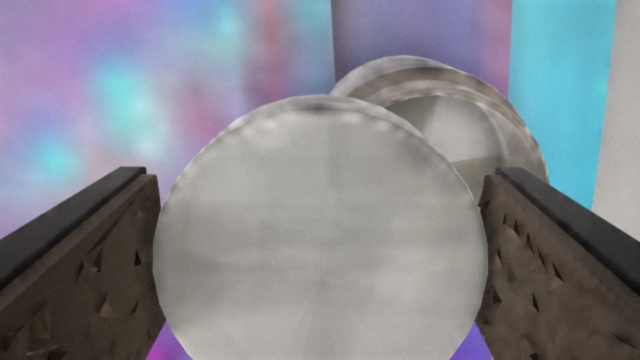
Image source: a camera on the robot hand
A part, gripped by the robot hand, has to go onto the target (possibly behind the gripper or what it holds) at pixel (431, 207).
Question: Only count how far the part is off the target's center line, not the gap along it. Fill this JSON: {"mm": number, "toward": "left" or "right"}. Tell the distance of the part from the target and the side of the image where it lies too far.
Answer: {"mm": 21, "toward": "left"}
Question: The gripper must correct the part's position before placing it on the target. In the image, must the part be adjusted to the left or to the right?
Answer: To the right
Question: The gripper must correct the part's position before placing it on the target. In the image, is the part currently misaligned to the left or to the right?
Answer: To the left
